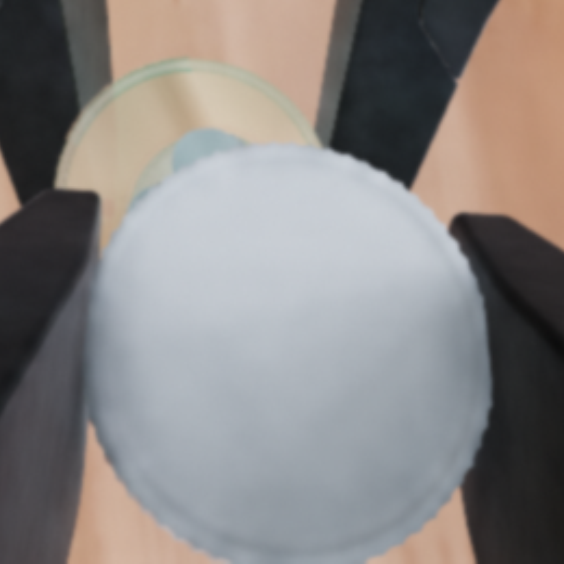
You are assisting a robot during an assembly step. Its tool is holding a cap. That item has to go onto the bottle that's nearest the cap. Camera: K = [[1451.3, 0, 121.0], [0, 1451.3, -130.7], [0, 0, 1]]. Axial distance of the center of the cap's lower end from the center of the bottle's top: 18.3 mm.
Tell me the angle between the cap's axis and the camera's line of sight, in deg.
8.9
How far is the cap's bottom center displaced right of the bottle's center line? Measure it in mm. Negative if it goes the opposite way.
6
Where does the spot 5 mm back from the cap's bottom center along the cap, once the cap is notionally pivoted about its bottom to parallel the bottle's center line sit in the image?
(280, 362)
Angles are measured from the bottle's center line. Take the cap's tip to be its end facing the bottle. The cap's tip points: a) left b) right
a
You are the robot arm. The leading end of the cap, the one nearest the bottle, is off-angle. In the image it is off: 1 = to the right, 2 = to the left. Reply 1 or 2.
2
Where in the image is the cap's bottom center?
(278, 358)
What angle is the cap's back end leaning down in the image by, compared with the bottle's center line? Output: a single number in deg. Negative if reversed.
-10.7
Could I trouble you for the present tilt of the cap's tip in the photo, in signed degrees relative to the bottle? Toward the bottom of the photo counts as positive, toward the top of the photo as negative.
+10.7°
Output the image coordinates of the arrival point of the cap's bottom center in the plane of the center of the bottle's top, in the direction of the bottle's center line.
(272, 344)
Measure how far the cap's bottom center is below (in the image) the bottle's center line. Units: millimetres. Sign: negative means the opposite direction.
11
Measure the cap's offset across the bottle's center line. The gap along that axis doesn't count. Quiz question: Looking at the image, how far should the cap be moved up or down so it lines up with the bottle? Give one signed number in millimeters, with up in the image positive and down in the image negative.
+11 mm
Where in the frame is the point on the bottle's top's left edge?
(51, 199)
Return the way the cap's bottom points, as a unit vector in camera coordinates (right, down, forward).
[0.02, 0.44, 0.90]
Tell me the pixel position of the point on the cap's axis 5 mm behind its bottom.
(284, 347)
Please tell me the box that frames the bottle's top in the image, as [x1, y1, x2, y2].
[55, 59, 332, 343]
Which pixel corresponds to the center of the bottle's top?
(192, 198)
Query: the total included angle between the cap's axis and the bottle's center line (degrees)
11.3
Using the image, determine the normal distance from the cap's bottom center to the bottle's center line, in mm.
13
